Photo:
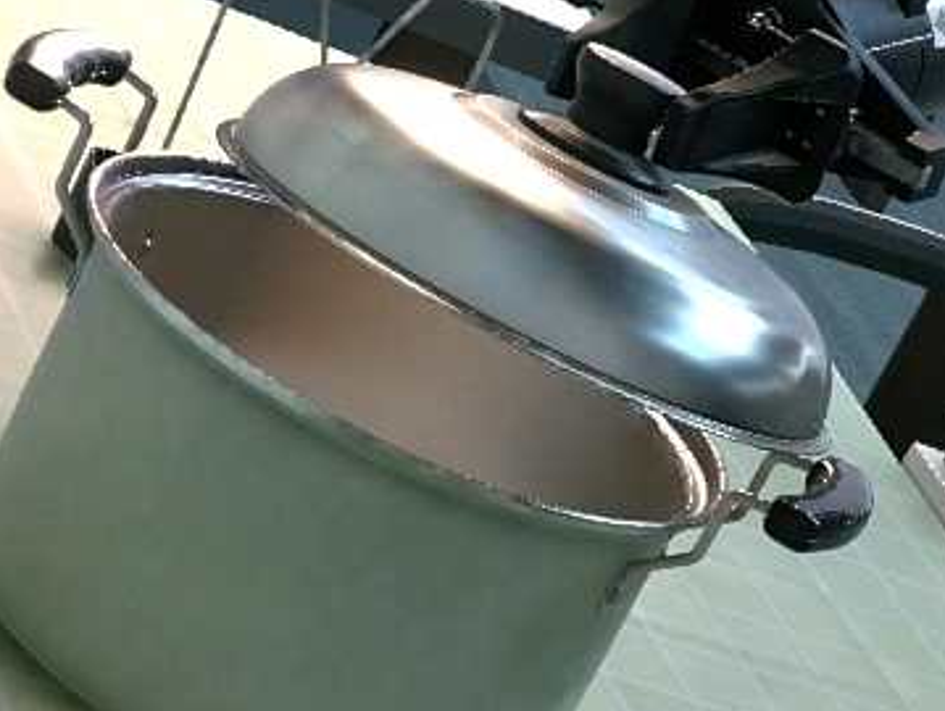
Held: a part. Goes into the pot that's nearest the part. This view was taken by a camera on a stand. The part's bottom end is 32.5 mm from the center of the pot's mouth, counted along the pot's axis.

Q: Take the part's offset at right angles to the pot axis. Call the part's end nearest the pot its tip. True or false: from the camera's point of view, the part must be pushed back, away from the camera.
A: True
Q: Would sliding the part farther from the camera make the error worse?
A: No
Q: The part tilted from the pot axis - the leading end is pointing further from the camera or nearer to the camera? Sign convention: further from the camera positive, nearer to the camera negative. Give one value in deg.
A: -7
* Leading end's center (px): [523, 287]
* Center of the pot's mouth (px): [412, 330]
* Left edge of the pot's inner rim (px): [104, 171]
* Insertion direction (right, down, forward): [-0.44, 0.85, 0.31]
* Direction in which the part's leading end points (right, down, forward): [-0.45, 0.87, 0.19]
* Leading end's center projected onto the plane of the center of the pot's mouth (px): [477, 374]
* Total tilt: 7 degrees
